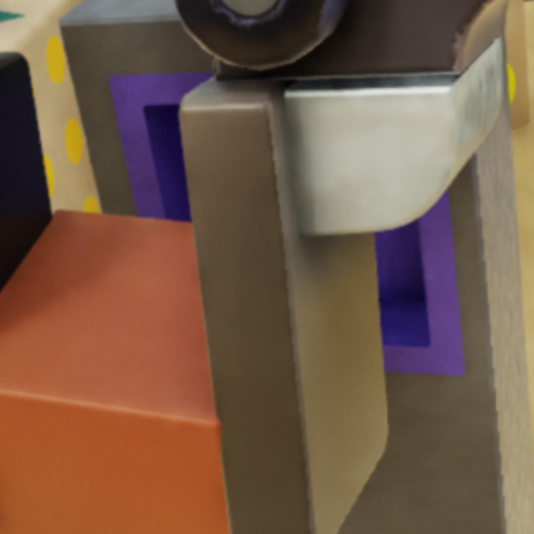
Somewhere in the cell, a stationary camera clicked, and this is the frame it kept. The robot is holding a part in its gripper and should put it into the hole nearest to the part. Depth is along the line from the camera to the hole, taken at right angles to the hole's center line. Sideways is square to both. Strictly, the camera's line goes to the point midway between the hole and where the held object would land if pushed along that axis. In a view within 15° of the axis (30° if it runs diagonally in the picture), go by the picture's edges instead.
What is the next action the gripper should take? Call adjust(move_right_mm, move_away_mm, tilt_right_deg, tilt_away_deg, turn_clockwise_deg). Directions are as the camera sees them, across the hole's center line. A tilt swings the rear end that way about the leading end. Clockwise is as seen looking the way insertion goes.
adjust(1.7, 2.0, -5, -6, -5)
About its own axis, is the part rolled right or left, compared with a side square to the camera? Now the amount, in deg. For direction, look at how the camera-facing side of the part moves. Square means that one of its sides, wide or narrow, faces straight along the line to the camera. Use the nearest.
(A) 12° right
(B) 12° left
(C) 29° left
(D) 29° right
C
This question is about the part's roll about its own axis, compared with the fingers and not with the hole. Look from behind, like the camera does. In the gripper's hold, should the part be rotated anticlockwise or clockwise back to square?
It should be rotated anticlockwise by 5 degrees.
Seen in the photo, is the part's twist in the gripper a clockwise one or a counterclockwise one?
It's a clockwise twist.
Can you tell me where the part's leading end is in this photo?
(199,326)
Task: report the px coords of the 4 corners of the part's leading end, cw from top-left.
(54,206), (314,231), (336,440), (103,405)
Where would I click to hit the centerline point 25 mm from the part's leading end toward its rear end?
(97,513)
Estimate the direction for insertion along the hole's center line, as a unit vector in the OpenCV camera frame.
[0.35, -0.51, 0.78]
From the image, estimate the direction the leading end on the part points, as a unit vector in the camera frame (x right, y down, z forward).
[0.33, -0.63, 0.70]
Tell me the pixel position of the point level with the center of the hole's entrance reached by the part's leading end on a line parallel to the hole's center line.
(284,206)
